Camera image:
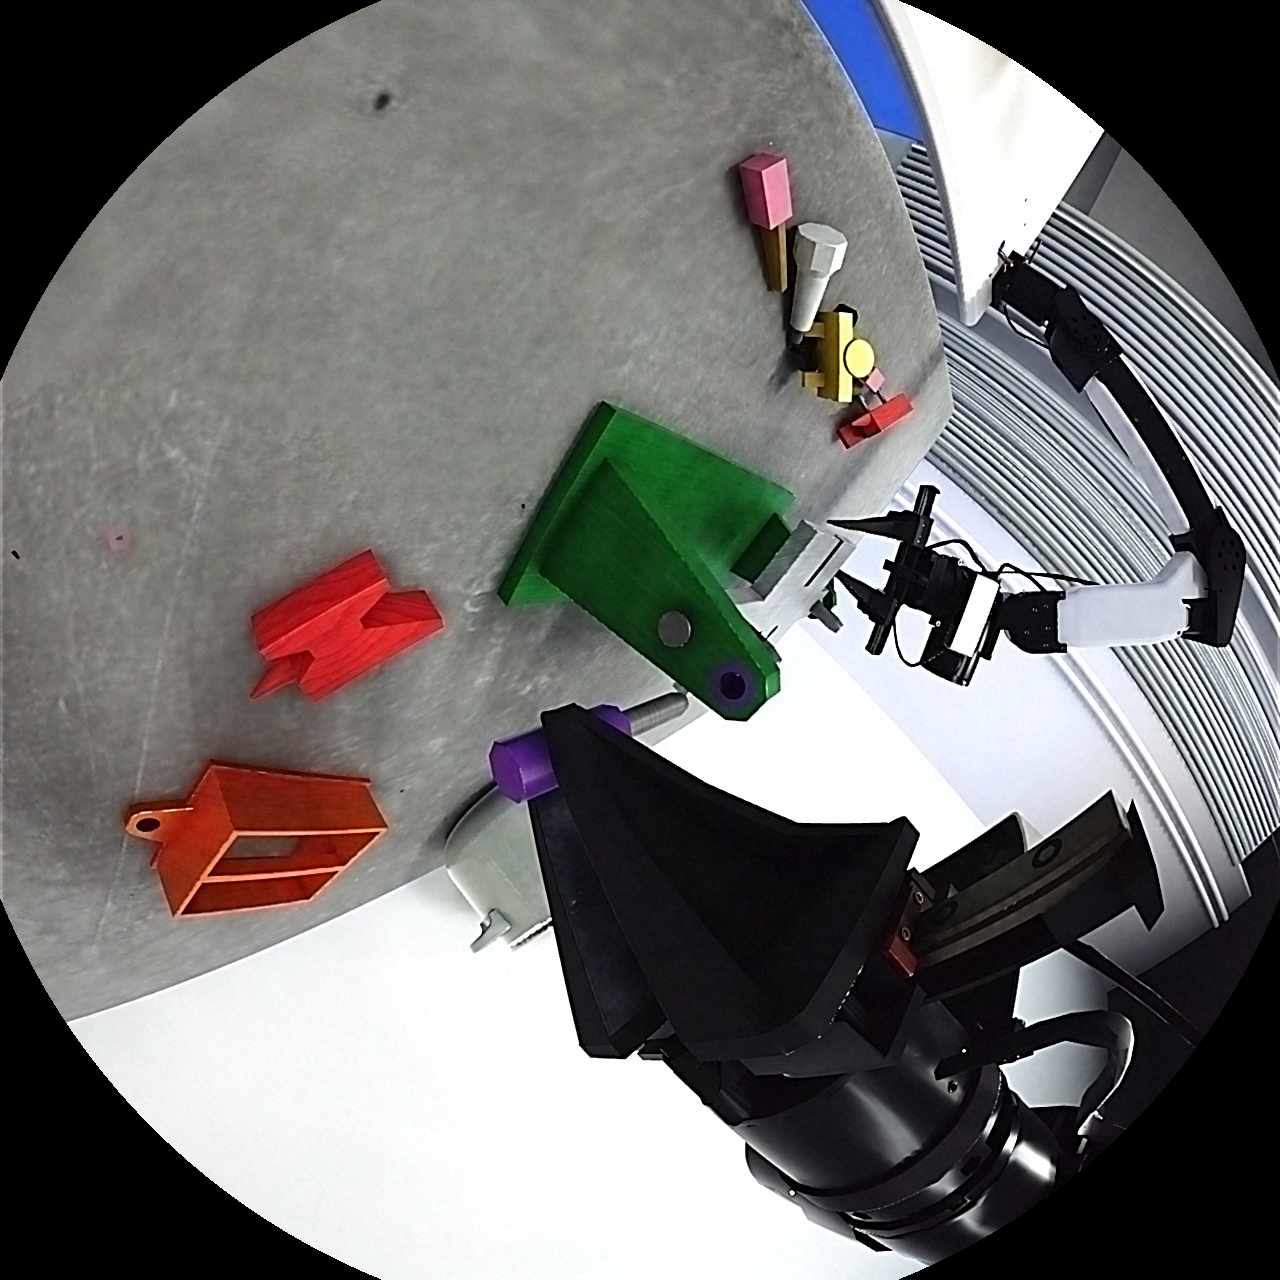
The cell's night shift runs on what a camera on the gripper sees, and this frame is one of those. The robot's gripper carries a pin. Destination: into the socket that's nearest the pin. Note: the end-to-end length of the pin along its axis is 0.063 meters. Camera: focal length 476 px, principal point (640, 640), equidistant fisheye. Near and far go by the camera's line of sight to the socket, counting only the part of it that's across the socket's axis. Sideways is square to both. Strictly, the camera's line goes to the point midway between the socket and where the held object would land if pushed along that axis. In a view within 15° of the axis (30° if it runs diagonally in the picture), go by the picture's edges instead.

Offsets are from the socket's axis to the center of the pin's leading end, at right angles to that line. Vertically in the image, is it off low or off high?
High

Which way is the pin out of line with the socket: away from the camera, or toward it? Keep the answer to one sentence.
It is out of line away from the camera.

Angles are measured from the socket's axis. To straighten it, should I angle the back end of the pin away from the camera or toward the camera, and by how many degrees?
Toward the camera, 8 degrees
